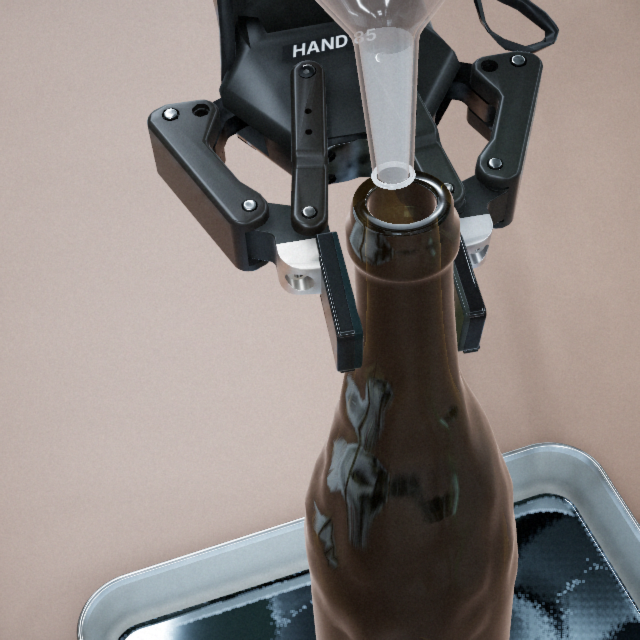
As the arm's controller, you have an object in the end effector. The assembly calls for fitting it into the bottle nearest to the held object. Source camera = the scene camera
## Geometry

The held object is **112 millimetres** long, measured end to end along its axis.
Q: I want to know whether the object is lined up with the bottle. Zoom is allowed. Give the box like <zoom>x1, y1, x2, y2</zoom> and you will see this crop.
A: <zoom>300, 60, 510, 270</zoom>
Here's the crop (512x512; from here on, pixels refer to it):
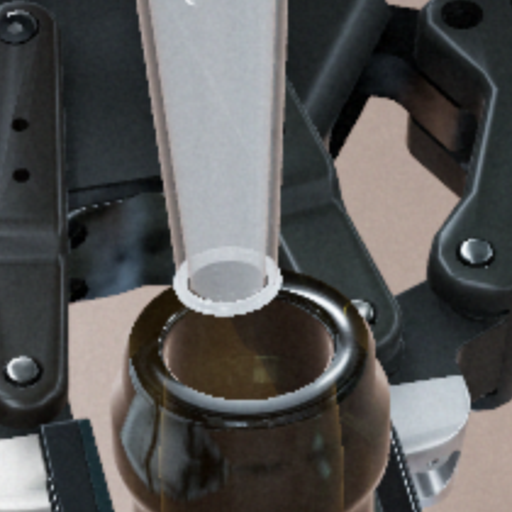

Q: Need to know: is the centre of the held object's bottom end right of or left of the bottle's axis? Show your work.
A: Lower end at [227, 287], bottle at [247, 341]
Gap along the axis ≈ 7.9 mm
Pushed straight in, it lands at [229, 340]
Its miss has a component of 18.8 px left
Scale that way ≈ 8.66 px/mm
Offset = 18.8 / 8.66 = 2.2 mm
Final answer: left

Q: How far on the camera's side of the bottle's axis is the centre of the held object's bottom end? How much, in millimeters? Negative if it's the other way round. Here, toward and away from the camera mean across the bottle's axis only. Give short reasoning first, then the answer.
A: Lower end at [227, 287], bottle at [247, 341]
Gap along the axis ≈ 7.9 mm
Pushed straight in, it lands at [229, 340]
Its miss has a component of 1.6 px away from the camera
Scale that way ≈ 5.53 px/mm
Offset = 1.6 / 5.53 = 0.3 mm
Final answer: -0.3

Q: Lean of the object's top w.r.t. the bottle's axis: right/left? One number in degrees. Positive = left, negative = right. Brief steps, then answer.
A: Lower end at [227, 287]
30 mm back along its center line: [215, 57]
If it were straight, that would be at [223, 66]
The difference has a component of 7.2 px left
At about 9.34 px/mm, that's 7.2 / 9.34 = 0.8 mm
Its top leans asin(0.8 / 30) = 2° that way, so its lower end points right
Final answer: +2

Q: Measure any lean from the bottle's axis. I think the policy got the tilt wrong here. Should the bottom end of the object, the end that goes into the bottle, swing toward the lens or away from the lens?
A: away

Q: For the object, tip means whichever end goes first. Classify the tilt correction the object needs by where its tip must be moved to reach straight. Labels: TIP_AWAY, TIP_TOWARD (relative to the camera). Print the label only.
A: TIP_AWAY
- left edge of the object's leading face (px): [173, 289]
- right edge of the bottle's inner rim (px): [335, 339]
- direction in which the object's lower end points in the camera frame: [0.08, 0.75, 0.66]
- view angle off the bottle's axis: 50 degrees
